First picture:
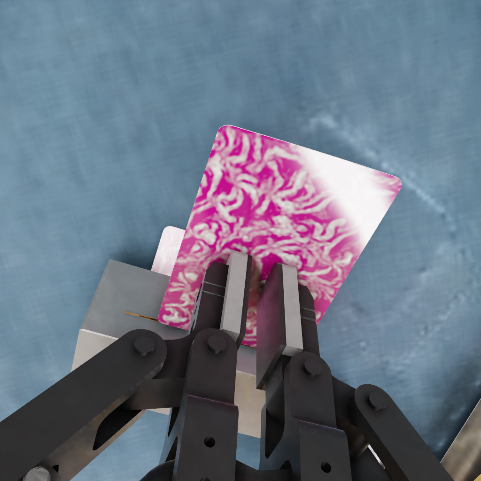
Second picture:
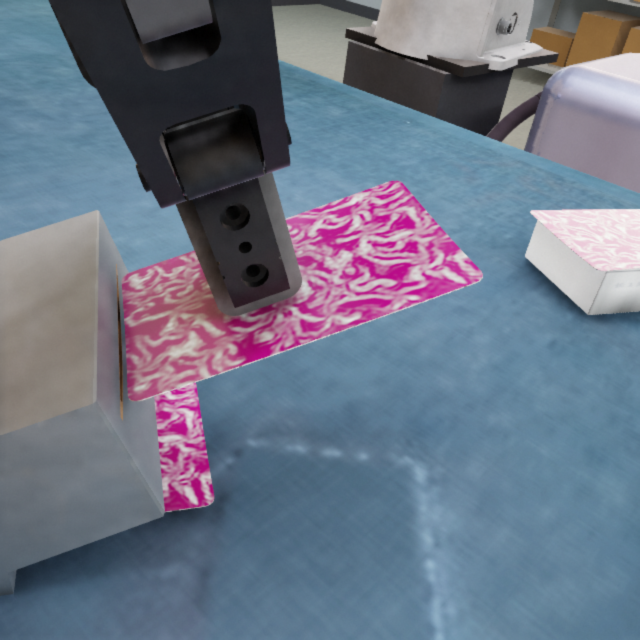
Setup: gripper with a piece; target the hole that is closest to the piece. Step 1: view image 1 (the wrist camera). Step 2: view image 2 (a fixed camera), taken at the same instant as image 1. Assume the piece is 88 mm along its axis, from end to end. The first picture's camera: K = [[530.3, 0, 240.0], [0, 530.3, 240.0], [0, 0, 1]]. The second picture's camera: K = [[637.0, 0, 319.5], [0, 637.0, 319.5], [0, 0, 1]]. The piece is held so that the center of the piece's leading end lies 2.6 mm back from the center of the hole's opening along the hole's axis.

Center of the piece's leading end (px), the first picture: [227, 340]
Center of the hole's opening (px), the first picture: [211, 334]
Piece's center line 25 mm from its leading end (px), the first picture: [247, 297]
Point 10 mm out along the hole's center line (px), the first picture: [218, 317]
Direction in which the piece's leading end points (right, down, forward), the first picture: [-0.30, 0.73, 0.61]
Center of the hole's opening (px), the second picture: [119, 331]
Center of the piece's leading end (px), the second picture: [124, 332]
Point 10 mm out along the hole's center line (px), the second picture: [155, 319]
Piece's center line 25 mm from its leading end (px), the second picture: [216, 300]
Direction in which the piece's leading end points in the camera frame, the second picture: [-0.94, 0.34, -0.08]
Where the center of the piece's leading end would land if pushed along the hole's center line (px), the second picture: [115, 335]
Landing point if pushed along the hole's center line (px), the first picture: [225, 344]

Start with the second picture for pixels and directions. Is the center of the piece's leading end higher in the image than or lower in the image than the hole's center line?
Lower

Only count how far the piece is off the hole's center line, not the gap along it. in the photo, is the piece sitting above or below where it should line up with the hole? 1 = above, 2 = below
2

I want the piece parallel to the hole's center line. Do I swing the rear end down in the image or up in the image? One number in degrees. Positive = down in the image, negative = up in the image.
1

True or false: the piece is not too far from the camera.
True
